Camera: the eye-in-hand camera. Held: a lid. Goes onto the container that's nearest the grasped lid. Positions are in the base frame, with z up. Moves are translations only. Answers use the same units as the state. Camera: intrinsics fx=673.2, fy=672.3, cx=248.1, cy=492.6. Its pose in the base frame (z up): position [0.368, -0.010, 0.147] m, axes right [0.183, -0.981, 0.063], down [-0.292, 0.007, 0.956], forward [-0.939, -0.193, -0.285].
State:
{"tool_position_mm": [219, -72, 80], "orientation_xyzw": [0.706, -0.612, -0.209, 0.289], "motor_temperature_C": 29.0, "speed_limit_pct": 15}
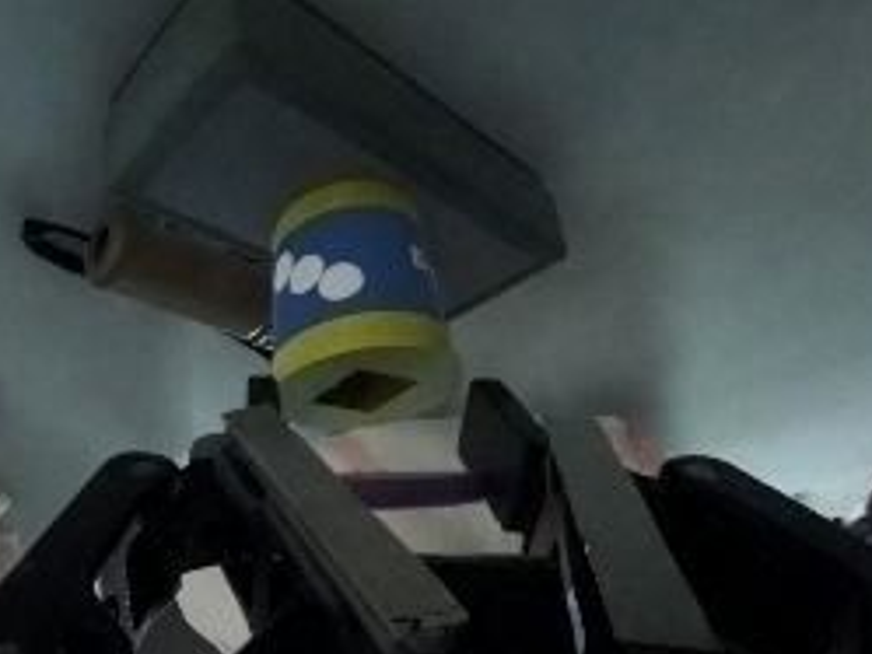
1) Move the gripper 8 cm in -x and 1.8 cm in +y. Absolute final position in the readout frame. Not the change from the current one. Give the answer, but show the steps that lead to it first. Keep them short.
Now at [219, -72, 80]
Move by [-80, 18, 0]
x: 219 - 80 = 139
y: -72 + 18 = -54
z: 80 + 0 = 80
Answer: [139, -54, 80]
